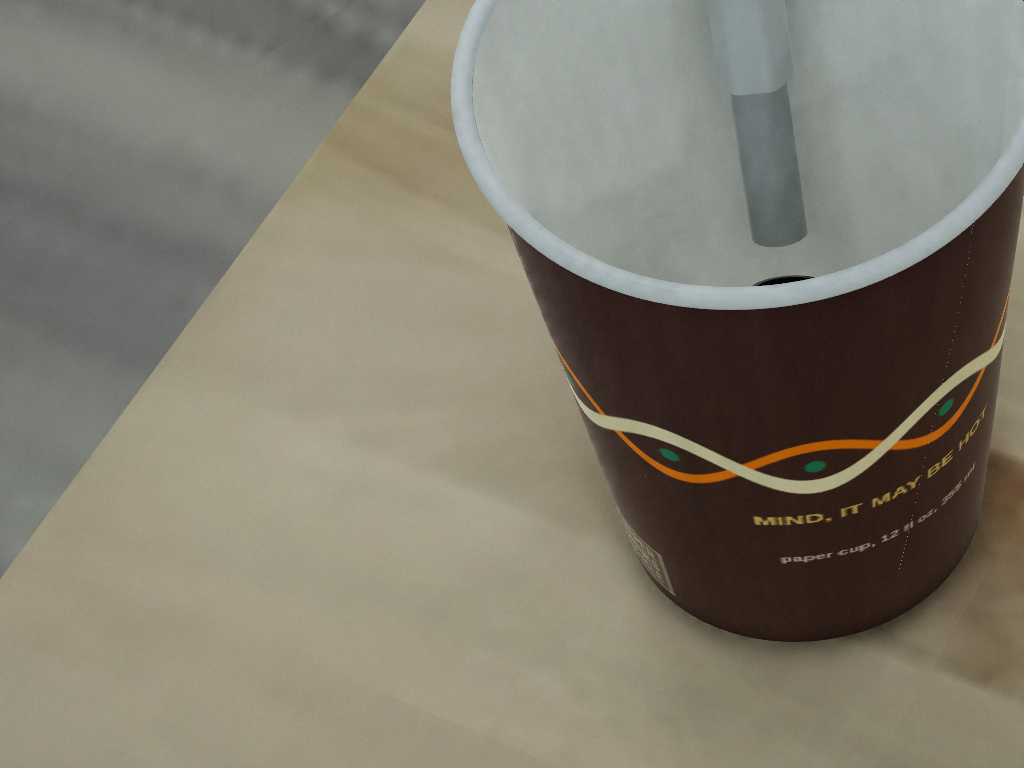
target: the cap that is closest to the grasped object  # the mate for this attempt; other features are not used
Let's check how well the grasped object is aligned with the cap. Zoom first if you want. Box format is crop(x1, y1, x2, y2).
crop(610, 0, 940, 330)
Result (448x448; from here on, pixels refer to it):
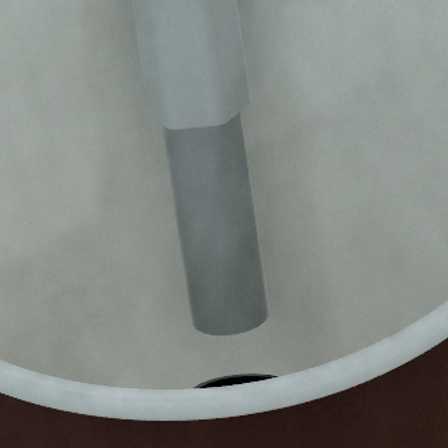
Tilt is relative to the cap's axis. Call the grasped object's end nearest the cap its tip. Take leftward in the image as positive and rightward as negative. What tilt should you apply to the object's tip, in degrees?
3°
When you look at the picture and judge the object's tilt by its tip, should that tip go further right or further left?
The tip should go further left.
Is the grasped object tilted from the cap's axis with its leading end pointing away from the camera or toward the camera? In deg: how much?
Away, 10°
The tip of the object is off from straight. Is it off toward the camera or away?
away
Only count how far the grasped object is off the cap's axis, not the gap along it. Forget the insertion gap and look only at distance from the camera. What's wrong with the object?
Too far from the camera.
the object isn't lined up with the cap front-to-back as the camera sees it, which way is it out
back, away from the camera
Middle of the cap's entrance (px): (240, 390)
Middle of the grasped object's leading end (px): (230, 316)
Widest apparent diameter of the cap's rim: 90 px
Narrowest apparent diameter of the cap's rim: 29 px
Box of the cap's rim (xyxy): [196, 376, 285, 406]
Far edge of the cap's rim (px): (239, 376)
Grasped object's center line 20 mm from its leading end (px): (207, 161)
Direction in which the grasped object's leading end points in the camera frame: [0.16, 0.86, 0.49]
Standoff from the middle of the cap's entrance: 8.4 mm
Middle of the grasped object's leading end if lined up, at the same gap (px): (235, 321)
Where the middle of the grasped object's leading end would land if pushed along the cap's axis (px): (235, 385)
